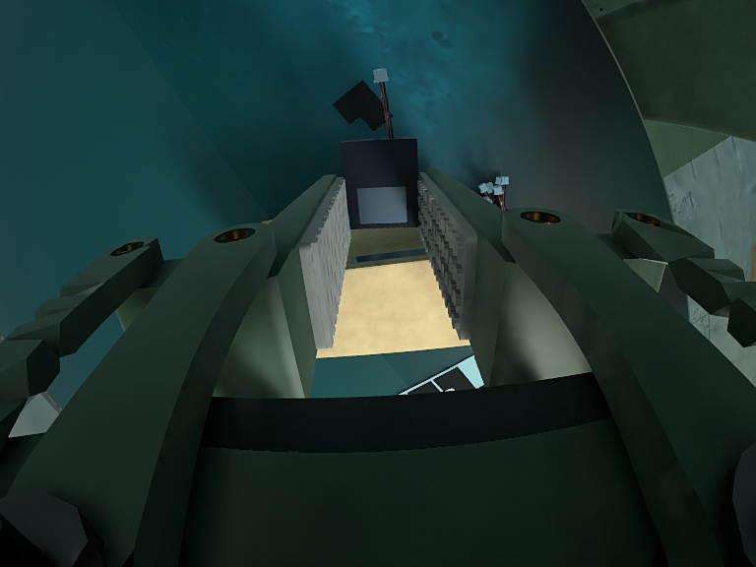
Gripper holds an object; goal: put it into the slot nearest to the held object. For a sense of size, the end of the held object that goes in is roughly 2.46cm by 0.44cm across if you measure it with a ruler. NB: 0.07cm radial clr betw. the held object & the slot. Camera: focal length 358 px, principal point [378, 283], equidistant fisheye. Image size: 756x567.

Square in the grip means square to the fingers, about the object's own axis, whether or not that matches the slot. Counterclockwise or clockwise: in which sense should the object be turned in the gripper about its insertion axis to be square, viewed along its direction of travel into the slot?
Counterclockwise

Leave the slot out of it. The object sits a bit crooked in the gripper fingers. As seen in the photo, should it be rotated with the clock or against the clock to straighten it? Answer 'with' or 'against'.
against

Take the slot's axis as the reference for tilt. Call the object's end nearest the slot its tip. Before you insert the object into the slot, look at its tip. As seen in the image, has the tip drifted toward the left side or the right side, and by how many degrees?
The left side, 5.7 degrees

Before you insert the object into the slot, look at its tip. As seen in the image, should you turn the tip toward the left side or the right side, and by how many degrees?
The right side, 5.7 degrees

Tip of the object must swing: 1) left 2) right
2

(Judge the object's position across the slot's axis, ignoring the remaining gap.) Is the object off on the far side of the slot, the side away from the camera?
No

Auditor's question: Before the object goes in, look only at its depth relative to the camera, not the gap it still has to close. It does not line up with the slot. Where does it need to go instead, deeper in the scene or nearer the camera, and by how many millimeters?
Deeper in the scene, 2.9 mm

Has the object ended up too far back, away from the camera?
No

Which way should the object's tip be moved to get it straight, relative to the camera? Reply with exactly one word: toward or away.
toward
